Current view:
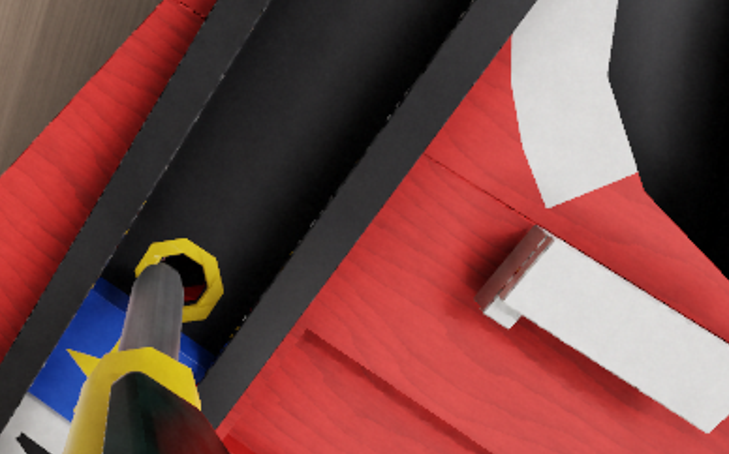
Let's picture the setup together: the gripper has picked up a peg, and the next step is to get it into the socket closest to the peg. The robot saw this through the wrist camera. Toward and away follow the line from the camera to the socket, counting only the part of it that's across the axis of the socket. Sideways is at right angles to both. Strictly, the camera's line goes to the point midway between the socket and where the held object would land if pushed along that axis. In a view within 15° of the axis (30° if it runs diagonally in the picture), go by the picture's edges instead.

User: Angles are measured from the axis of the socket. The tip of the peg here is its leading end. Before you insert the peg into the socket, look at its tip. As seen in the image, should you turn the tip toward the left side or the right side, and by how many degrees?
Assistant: The right side, 13 degrees
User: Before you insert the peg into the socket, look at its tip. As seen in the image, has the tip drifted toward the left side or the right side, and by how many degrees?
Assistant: The left side, 13 degrees
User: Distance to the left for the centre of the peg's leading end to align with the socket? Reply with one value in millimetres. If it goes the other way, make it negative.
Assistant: -3.4
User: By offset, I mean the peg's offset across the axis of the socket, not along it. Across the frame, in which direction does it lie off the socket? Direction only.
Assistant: left
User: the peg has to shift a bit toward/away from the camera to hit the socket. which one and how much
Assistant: away, 3.1 mm
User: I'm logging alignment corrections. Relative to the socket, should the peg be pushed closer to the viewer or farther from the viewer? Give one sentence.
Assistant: It should be pushed farther from the viewer.
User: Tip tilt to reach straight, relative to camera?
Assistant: 5° away from the camera.
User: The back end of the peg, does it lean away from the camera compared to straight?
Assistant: Yes
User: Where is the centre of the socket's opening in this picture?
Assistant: (178, 281)
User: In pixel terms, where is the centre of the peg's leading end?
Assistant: (160, 278)
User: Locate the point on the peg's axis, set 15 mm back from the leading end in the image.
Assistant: (152, 327)
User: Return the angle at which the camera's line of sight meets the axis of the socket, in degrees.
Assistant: 25
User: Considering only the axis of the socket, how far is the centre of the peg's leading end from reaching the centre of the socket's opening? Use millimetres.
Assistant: 10.0 mm
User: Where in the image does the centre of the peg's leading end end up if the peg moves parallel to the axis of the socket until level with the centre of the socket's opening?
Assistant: (172, 260)
